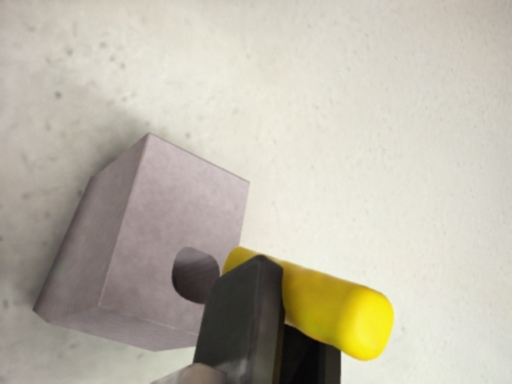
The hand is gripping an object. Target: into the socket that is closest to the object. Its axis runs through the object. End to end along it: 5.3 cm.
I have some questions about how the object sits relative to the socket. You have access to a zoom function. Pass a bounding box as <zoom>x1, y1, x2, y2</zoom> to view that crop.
<zoom>140, 134, 390, 384</zoom>
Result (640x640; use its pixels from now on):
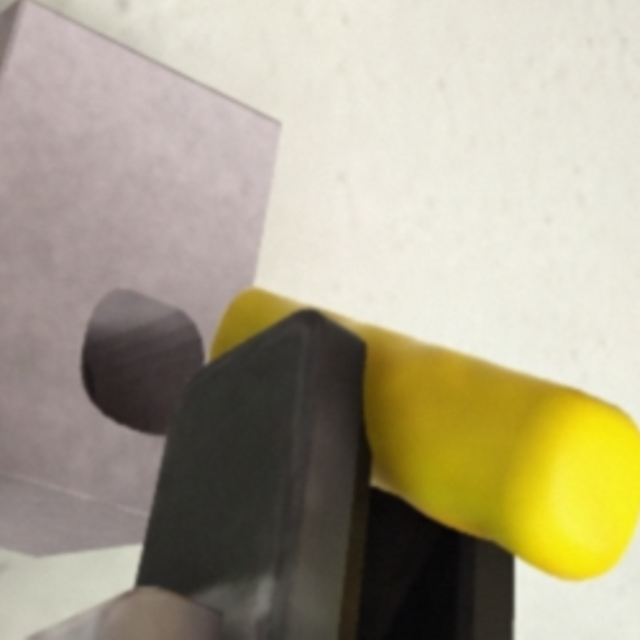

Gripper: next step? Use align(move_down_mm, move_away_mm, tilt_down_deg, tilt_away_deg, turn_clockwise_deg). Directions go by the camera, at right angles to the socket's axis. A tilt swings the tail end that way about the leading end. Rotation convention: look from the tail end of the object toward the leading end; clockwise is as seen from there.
align(-2.4, 1.3, -18, 13, 0)
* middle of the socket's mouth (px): (145, 360)
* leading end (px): (253, 349)
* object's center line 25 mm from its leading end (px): (383, 404)
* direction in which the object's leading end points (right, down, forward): [-0.49, -0.06, 0.87]
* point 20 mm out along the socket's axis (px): (242, 329)
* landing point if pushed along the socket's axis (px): (142, 383)
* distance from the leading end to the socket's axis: 3 mm
